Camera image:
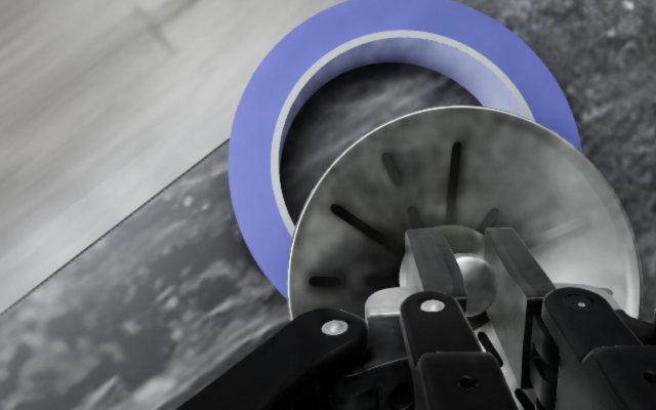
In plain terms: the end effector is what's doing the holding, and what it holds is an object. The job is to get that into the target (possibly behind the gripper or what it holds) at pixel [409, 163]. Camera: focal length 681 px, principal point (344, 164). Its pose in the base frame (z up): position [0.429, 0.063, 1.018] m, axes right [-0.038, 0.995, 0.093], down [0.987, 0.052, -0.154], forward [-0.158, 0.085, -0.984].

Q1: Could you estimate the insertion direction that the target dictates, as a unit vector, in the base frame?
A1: [0.00, 0.00, -1.00]
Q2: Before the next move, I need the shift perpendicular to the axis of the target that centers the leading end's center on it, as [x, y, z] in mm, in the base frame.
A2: [-32.7, -8.6, 0.0]
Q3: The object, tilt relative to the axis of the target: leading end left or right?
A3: right
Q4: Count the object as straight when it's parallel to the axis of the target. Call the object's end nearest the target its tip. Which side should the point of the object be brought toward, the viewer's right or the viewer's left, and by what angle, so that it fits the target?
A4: The viewer's left, 2°
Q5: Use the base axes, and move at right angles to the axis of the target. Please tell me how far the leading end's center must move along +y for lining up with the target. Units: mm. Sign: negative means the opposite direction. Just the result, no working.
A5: -9
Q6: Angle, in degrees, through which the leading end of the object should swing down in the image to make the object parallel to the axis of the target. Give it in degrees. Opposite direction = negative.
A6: +1
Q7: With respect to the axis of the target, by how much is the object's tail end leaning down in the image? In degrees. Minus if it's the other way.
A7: +1
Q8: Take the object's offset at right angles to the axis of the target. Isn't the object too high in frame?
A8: No
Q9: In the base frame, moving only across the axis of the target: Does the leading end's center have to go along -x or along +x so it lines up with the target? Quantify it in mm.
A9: -x, 33 mm
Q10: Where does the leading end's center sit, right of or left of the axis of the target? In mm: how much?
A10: right, 7 mm
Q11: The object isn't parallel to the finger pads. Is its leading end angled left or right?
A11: left
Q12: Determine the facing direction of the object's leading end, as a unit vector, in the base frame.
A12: [-0.02, 0.04, -1.00]
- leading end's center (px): (452, 278)
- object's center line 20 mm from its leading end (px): (470, 281)
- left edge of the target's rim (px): (277, 161)
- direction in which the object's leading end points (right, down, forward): [-0.05, 0.13, 0.99]
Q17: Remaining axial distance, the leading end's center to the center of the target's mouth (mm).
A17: Hard to tell from nearly end-on: probably 0 to 21 mm. A look from the side would help.
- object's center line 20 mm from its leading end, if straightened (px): (473, 279)
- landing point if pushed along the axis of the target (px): (436, 277)
